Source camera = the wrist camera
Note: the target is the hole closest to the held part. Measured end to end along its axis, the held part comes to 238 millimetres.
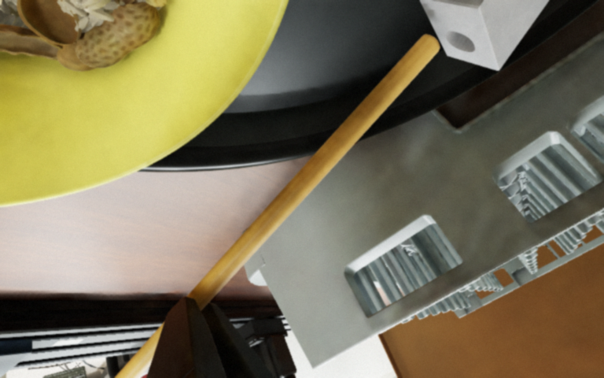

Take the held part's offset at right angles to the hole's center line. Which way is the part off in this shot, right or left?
It's off to the left.
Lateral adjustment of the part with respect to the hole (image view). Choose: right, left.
Right
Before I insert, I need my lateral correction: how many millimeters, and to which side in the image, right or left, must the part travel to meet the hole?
7 mm, right
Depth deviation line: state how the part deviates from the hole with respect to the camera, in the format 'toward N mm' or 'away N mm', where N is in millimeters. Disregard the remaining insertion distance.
toward 4 mm
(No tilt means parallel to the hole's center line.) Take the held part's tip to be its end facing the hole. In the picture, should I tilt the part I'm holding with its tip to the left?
Yes
